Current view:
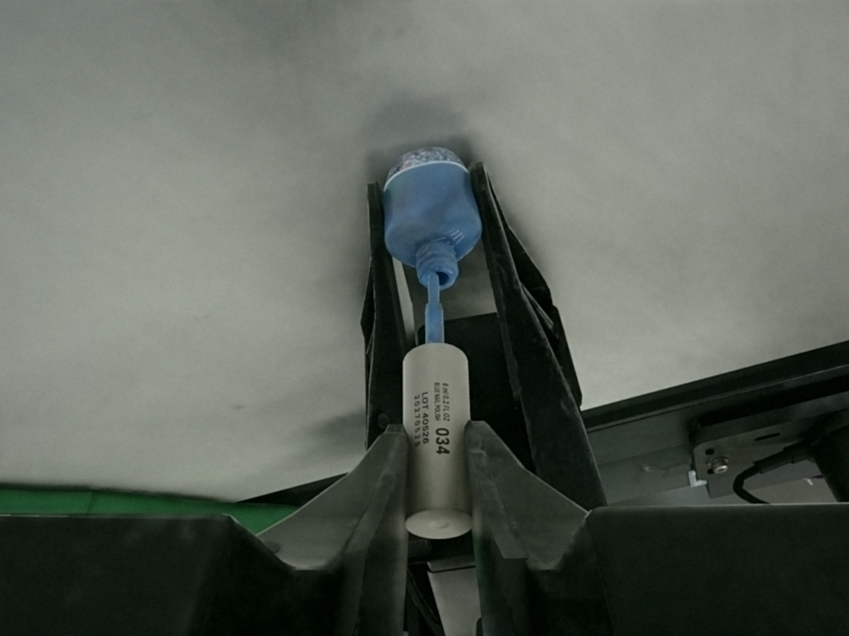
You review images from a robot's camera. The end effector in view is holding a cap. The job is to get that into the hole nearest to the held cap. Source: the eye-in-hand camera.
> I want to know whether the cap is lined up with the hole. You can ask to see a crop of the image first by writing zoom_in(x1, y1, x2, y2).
zoom_in(380, 250, 530, 400)
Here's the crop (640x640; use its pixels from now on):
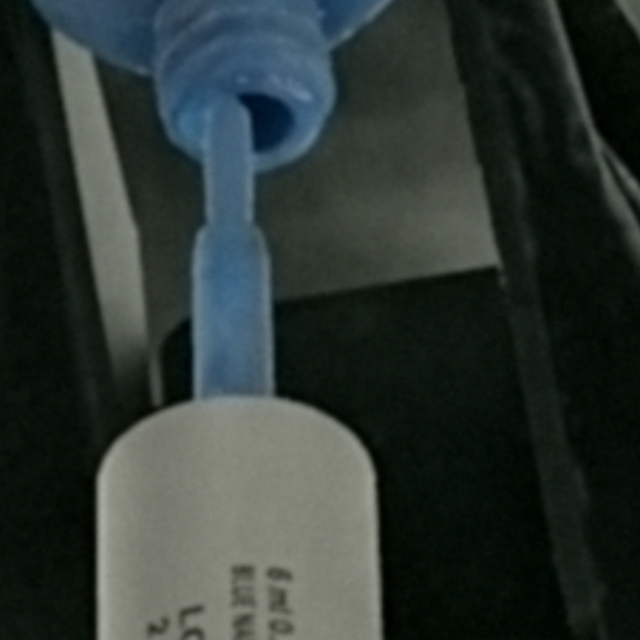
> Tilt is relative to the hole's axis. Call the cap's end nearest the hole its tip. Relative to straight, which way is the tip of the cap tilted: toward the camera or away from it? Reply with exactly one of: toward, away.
away
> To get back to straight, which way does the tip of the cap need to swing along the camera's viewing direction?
Toward the camera
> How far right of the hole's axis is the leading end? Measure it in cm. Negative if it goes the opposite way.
-0.14
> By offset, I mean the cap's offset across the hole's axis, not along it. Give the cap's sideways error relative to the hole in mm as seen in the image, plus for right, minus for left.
-1.4 mm
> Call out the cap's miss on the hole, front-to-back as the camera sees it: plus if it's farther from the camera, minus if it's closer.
-4.4 mm
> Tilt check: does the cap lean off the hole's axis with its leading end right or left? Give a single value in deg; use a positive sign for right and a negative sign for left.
4
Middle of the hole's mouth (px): [249, 124]
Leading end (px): [227, 101]
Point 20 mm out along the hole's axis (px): [279, 344]
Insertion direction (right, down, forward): [-0.09, -0.78, 0.62]
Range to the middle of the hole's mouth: 18.5 cm
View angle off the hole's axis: 48°
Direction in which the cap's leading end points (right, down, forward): [-0.01, -0.73, 0.68]
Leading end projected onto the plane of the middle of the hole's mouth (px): [225, 85]
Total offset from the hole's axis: 0.46 cm
